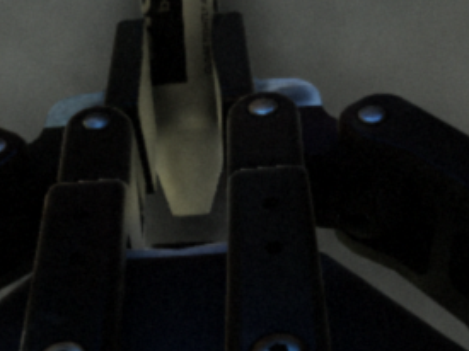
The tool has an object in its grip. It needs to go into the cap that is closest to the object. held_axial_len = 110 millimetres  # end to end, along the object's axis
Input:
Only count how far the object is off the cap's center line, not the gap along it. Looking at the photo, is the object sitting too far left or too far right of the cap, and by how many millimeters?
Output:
Too far right, 1.9 mm
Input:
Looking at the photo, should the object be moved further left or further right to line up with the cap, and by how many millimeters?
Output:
Further left, 1.9 mm
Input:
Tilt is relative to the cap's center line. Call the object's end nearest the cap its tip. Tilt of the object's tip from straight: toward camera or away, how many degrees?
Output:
Away, 8°
